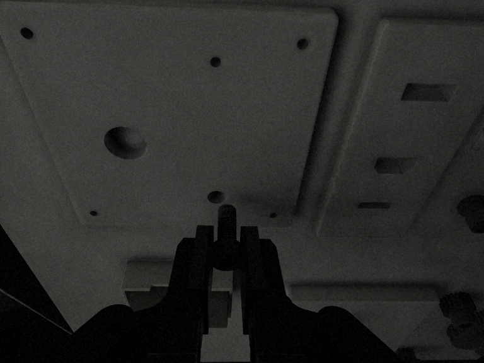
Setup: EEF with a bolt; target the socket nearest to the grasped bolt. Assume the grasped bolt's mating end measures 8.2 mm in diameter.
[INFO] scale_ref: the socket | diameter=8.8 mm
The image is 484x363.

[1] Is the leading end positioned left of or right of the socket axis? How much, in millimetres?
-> right, 5 mm

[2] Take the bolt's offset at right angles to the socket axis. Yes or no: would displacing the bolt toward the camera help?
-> No

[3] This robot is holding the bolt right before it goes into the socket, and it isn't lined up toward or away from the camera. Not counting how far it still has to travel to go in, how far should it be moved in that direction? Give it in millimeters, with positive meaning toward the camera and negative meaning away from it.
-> -3 mm

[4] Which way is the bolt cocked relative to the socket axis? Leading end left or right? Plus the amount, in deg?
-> 0°

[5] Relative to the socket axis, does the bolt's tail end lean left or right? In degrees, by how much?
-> 0°
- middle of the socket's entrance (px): (216, 197)
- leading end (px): (227, 209)
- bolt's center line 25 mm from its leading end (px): (226, 256)
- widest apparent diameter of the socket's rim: 18 px
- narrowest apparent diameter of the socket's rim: 12 px
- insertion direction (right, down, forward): [-0.02, -0.71, 0.71]
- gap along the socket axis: 11 mm
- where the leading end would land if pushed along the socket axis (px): (227, 192)
